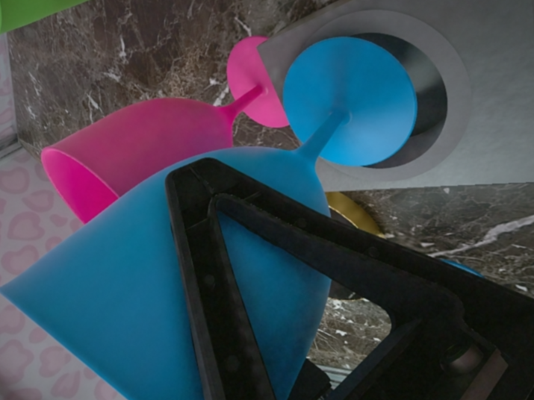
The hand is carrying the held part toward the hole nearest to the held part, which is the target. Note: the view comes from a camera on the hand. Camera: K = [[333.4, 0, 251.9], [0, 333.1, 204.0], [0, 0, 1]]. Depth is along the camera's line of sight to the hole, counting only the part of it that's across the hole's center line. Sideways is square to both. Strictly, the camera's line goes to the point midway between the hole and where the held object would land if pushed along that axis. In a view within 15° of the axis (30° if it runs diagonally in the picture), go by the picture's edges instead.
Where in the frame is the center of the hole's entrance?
(366, 109)
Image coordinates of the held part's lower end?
(343, 108)
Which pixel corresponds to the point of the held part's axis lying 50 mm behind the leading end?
(304, 157)
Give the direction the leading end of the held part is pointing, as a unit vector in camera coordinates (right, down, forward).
[0.53, -0.63, 0.57]
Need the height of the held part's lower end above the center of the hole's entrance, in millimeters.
5.0 mm
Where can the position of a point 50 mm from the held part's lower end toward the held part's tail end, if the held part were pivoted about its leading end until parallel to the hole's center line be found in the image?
(301, 156)
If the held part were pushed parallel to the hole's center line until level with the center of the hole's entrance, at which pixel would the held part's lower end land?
(347, 104)
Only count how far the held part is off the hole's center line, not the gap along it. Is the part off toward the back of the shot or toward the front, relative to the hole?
Toward the back
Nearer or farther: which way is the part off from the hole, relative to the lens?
Farther
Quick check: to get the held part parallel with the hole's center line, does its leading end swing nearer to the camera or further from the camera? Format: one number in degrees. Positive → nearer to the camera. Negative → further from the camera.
1
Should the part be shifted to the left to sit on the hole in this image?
No
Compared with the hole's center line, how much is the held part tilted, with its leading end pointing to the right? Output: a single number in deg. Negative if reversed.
-1
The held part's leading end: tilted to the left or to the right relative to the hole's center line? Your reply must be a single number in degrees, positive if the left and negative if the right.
1
